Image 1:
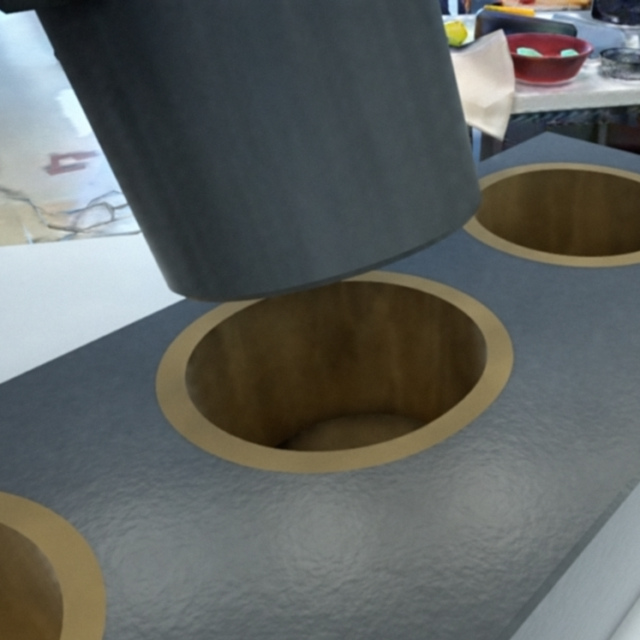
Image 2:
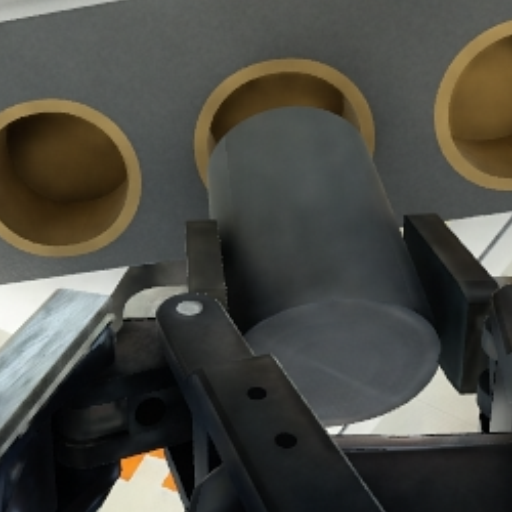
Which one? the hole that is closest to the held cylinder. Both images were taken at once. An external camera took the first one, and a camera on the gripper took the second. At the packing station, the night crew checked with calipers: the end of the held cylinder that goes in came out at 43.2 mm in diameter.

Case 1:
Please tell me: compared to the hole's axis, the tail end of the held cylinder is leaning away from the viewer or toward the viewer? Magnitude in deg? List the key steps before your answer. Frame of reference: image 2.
Leading end at [287, 170]
50 mm back along its center line: [321, 322]
If it were straight, that would be at [312, 270]
The difference has a component of 57.7 px away from the viewer
At about 4.12 px/mm, that's 57.7 / 4.12 = 14.0 mm
Its tail end leans asin(14.0 / 50) = 16° that way, so its leading end points toward the viewer
=> 16° away
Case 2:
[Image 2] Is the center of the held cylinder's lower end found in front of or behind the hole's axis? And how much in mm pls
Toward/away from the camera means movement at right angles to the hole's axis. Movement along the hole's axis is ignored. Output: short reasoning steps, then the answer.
Image 2: leading end at [287, 170], hole at [284, 145]
Image 1: leading end at [330, 240], hole at [340, 352]
Let g be the gap along the axis, d the offset away from image 2's camera, and s the offset to the right in image 2
s ≈ -0.7 mm
In image 2 it looks 6.5 mm out along the axis: 0.39 g + 0.92 d = 6.5
In image 1 it looks 15.3 mm out along the axis: 0.83 g + 0.39 d - 0.39 s = 15.3
Solving: g = 18.5 mm, d = -0.8 mm
=> 0.8 mm in front
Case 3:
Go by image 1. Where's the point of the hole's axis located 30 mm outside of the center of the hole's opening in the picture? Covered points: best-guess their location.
[310, 154]
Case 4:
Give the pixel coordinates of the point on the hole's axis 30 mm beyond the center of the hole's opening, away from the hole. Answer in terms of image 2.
[295, 190]
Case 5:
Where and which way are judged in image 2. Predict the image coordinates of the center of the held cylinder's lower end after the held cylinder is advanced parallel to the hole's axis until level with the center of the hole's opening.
[281, 144]
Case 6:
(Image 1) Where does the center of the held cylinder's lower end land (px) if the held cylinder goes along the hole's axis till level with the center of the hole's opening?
[346, 351]
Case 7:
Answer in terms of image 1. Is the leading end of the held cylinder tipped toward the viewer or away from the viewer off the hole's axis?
toward
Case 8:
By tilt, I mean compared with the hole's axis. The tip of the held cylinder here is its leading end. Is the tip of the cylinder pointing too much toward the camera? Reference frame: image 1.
Yes
